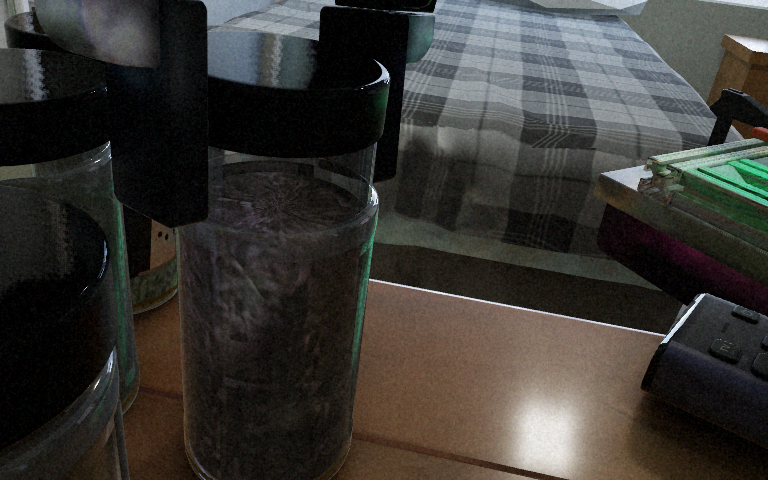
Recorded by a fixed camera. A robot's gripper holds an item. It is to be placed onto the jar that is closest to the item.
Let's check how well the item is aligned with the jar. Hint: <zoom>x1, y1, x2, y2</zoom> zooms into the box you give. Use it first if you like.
<zoom>50, 0, 430, 380</zoom>
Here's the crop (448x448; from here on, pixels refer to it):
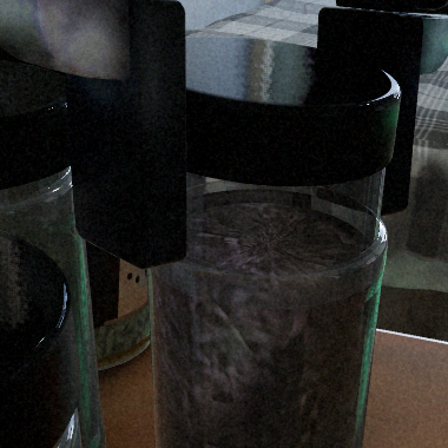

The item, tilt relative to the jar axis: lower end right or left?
Left

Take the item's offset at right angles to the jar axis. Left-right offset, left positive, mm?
1 mm

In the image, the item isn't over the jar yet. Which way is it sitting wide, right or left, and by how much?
Left, 1 mm

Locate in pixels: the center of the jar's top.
(269, 219)

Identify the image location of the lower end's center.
(263, 137)

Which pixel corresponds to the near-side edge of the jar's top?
(268, 277)

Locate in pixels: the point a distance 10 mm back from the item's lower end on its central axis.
(267, 79)

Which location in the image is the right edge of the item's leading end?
(391, 149)

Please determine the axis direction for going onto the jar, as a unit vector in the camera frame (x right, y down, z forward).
[-0.11, 0.87, 0.48]

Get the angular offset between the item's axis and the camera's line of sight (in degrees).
72°

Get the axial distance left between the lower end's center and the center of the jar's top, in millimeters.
15 mm

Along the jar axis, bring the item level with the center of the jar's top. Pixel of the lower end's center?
(261, 215)

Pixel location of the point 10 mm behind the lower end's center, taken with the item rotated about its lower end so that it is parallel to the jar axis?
(265, 79)

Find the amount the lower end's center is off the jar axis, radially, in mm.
2 mm
